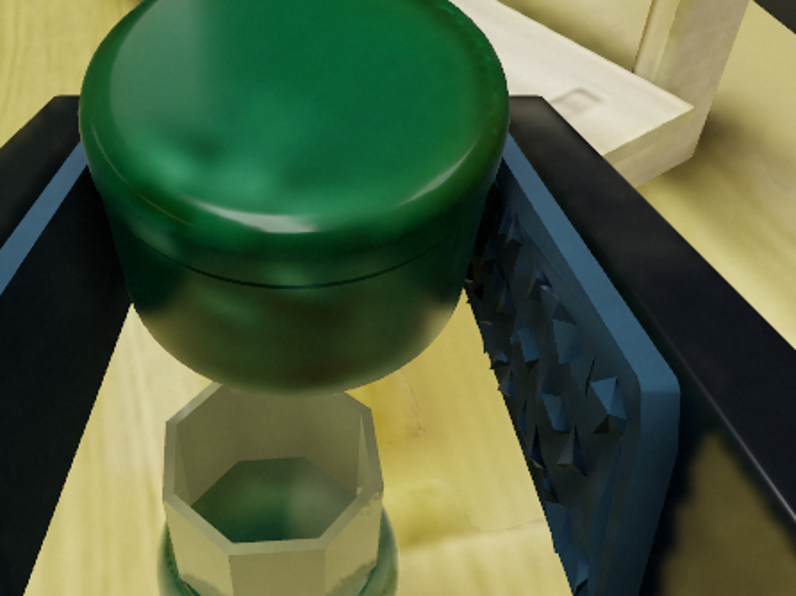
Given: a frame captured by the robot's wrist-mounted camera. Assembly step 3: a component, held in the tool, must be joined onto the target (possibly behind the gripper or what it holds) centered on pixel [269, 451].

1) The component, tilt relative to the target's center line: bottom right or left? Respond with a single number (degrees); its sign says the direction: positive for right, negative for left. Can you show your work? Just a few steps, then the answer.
Bottom at [294, 247]
20 mm back along its center line: [292, 101]
If it were straight, that would be at [290, 77]
The difference has a component of 0.1 px right
At about 11.81 px/mm, that's 0.1 / 11.81 = 0.0 mm
Its rear end leans asin(0.0 / 20) = 0° that way
Answer: 0
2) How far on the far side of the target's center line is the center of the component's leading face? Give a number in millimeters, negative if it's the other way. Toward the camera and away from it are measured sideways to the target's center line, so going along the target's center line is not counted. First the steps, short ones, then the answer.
Bottom at [294, 247], target at [269, 451]
Gap along the axis ≈ 33.1 mm
Pushed straight on, it lands at [297, 438]
Its miss has a component of 12.3 px to the far side
Scale that way ≈ 6.7 px/mm
Offset = 12.3 / 6.7 = 1.8 mm
Answer: +1.8
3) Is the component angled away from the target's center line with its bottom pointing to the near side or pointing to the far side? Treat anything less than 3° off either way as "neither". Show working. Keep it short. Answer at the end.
If it were straight, the component would be seen about 47° from end-on
It's seen about 37° from end-on
Its rear end leans 47 - 37 = 10° to the near side, so its bottom points to the far side
Answer: Far side
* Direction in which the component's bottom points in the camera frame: [0.04, 0.61, 0.79]
